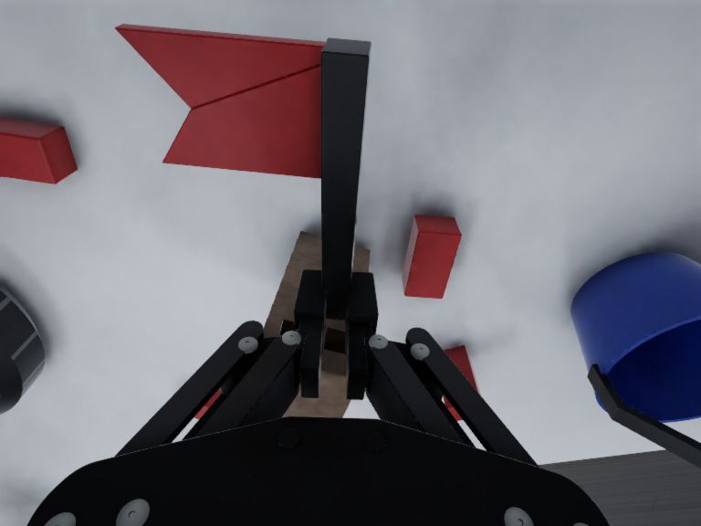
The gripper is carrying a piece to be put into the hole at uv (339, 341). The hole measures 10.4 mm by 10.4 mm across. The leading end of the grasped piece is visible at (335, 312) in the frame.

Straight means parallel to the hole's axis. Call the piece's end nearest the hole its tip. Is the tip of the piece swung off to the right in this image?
Yes.
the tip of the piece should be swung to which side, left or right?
left
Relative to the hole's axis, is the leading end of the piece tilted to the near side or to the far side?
Far side
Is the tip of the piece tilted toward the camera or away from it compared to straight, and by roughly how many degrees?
Away from the camera, 11°
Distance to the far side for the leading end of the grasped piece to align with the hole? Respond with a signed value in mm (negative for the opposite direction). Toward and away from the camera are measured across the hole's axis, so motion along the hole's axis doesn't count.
7
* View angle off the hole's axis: 42°
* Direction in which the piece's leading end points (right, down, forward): [-0.05, 0.69, 0.72]
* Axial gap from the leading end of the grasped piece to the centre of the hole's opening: 19 mm
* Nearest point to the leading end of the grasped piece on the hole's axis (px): (353, 304)
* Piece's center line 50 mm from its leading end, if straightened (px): (385, 169)
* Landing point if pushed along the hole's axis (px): (323, 350)
